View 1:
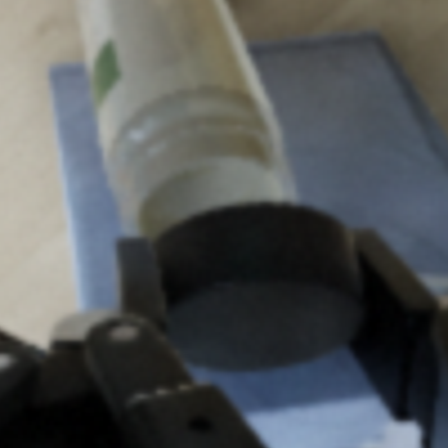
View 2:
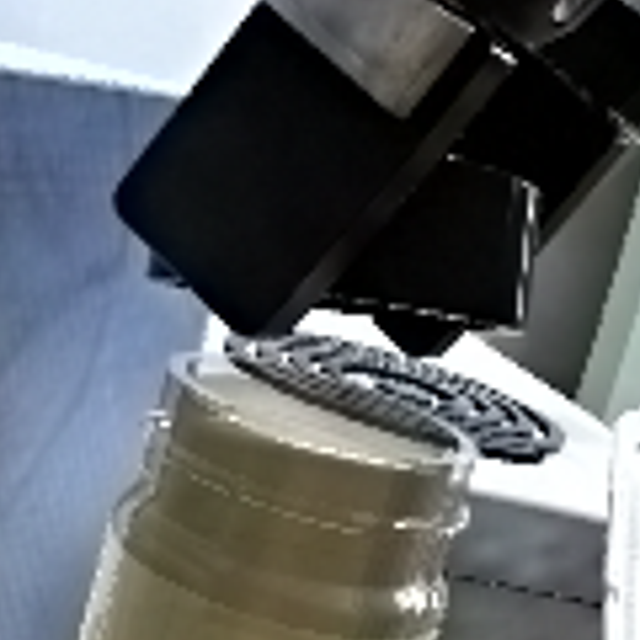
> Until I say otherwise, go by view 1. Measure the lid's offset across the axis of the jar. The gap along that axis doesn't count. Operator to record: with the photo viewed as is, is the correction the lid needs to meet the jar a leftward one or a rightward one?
Leftward
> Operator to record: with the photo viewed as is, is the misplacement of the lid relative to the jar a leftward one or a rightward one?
Rightward
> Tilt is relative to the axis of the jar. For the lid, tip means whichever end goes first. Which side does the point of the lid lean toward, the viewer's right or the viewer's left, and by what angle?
The viewer's right, 9°
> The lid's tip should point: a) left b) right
a
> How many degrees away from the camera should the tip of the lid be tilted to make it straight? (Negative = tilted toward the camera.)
9°
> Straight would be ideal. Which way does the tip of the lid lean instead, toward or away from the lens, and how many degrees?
Toward the lens, 9°
